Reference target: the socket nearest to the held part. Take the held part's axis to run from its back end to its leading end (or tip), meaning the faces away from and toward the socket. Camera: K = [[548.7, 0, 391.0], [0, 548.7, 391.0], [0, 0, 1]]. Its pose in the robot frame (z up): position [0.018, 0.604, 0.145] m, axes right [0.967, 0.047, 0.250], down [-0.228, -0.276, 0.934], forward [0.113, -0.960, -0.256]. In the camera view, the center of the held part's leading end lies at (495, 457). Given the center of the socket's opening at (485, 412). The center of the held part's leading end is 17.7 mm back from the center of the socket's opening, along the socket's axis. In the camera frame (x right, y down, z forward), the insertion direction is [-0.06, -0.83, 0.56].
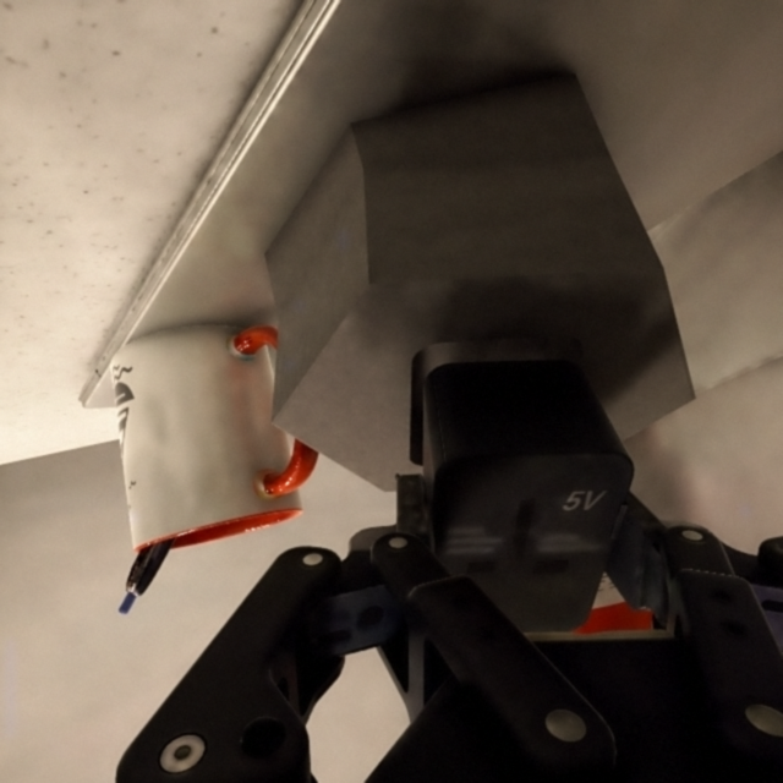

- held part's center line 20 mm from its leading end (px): (506, 503)
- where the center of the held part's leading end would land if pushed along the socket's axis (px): (487, 411)
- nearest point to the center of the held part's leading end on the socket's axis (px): (493, 458)
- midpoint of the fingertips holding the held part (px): (501, 499)
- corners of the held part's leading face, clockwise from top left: (423, 361), (589, 357), (551, 532), (421, 536)

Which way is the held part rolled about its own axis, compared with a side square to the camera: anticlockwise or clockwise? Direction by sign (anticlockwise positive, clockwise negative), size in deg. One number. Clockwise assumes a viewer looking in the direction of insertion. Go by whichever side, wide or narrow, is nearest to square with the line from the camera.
-14.7

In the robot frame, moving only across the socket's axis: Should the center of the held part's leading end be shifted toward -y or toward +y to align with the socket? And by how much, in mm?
0.4 mm -y

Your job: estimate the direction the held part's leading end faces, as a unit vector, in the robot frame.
[0.21, -0.62, -0.75]

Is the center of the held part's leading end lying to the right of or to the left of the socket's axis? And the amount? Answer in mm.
0.6 mm right

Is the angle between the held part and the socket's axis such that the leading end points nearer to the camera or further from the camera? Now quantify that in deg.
20.8° further

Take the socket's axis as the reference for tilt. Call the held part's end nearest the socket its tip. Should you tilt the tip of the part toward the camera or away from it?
toward

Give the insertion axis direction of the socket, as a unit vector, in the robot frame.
[0.20, -0.31, -0.93]

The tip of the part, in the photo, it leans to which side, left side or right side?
left

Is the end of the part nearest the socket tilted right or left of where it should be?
left

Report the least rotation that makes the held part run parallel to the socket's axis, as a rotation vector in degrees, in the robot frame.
[20, 3, 3]

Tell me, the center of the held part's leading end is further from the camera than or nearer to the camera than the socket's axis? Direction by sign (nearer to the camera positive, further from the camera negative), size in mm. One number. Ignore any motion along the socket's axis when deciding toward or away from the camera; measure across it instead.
+0.3
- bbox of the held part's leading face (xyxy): [421, 357, 589, 536]
